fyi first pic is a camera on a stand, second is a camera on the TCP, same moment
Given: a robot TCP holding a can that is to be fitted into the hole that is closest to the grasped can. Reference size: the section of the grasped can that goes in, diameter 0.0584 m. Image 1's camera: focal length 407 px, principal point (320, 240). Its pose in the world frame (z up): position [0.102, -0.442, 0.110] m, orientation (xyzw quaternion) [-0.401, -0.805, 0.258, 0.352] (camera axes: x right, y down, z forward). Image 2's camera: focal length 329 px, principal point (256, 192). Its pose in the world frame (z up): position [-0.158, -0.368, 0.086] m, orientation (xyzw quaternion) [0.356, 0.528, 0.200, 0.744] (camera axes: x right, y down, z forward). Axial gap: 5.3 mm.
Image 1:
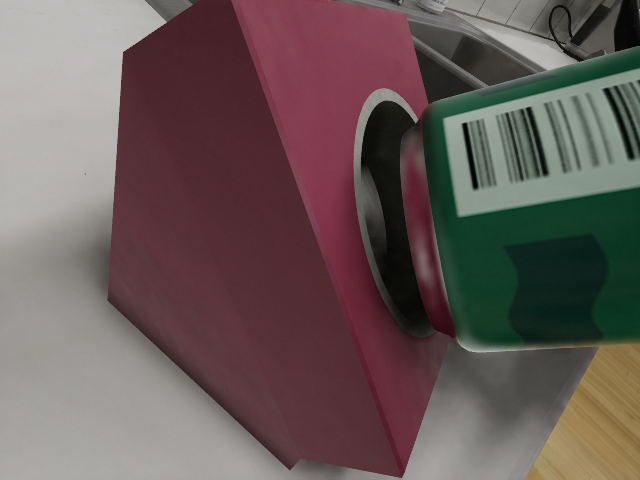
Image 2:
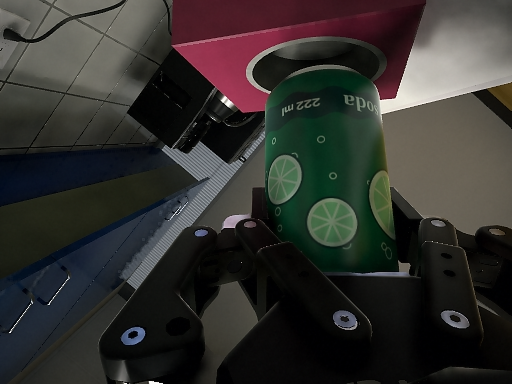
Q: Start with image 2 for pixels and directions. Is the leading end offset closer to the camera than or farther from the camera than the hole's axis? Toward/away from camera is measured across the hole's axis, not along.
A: farther

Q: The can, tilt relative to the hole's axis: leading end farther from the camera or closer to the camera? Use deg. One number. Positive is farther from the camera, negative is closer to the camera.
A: 11.8

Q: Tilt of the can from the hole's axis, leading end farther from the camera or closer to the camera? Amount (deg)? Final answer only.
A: farther, 11.8°

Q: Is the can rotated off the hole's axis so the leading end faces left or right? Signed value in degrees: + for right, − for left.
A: -2.2

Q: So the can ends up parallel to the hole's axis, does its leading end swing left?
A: no

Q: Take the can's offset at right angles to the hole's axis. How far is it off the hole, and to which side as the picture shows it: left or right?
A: 3 mm to the right

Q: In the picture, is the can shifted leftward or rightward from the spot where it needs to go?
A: It's shifted rightward.
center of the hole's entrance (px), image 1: (413, 212)
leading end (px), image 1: (421, 231)
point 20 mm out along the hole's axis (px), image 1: (490, 198)
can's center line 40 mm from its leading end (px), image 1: (613, 200)
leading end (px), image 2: (319, 93)
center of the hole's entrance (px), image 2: (313, 73)
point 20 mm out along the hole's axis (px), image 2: (314, 113)
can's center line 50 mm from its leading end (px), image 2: (324, 182)
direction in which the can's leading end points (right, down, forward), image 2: [0.01, -0.96, 0.29]
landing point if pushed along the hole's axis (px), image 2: (319, 83)
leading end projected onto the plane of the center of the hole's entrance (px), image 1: (401, 234)

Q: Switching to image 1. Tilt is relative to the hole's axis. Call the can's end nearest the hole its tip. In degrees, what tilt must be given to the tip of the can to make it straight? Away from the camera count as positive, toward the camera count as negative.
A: +12.0°

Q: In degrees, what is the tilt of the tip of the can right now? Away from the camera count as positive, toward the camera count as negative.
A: -12.0°
